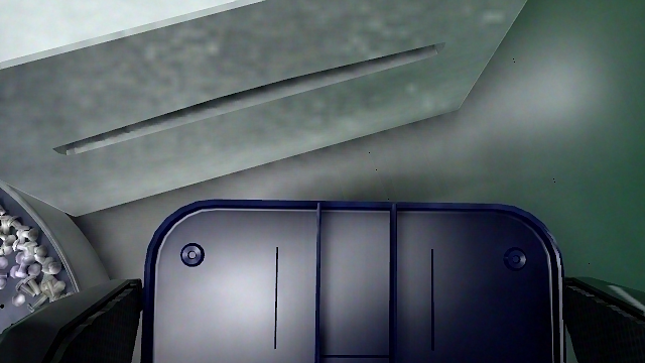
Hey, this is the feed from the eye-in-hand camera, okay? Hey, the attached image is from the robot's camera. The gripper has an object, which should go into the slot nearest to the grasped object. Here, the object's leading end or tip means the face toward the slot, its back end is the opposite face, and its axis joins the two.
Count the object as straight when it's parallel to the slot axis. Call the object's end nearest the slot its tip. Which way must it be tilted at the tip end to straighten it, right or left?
left
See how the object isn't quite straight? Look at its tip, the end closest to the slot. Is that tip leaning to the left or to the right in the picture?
Right
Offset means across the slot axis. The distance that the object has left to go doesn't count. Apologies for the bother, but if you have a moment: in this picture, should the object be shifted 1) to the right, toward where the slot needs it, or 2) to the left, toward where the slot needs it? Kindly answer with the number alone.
2
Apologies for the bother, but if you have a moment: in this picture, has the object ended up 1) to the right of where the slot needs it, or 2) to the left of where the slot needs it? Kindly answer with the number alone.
1
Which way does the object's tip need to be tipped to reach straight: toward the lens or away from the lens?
Away from the lens, by 7°.
